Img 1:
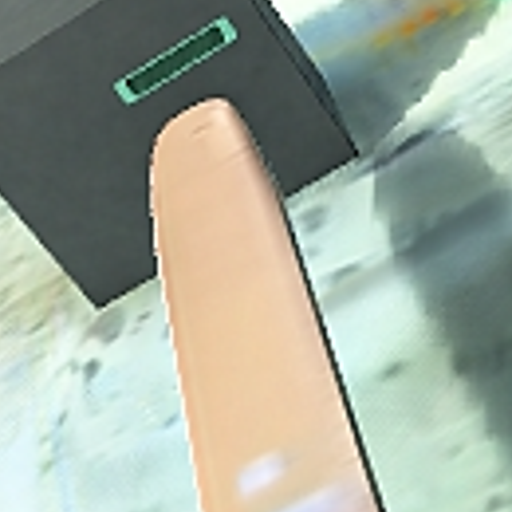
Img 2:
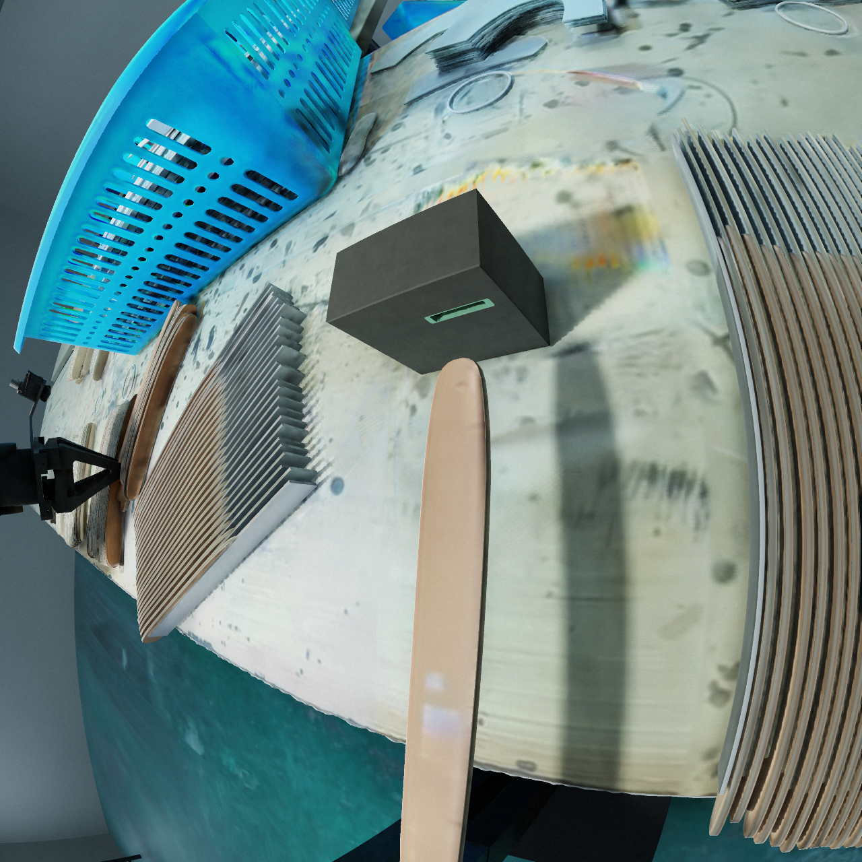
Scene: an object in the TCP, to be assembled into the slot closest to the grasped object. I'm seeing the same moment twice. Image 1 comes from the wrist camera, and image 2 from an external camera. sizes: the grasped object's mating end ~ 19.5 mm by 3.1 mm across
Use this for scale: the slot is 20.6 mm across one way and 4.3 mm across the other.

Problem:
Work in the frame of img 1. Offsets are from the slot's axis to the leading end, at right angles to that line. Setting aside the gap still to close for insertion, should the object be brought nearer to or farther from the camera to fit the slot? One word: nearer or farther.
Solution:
nearer
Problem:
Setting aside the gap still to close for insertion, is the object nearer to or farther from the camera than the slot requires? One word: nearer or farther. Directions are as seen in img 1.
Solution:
farther
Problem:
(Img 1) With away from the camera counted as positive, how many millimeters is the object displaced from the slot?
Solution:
2.4 mm
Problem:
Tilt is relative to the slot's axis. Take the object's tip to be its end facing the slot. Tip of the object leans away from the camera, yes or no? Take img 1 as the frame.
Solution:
Yes
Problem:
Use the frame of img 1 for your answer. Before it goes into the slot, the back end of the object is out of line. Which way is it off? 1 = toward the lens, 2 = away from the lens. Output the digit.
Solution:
1
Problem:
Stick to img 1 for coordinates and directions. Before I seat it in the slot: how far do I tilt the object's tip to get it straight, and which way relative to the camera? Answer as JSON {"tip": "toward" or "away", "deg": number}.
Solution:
{"tip": "toward", "deg": 3}
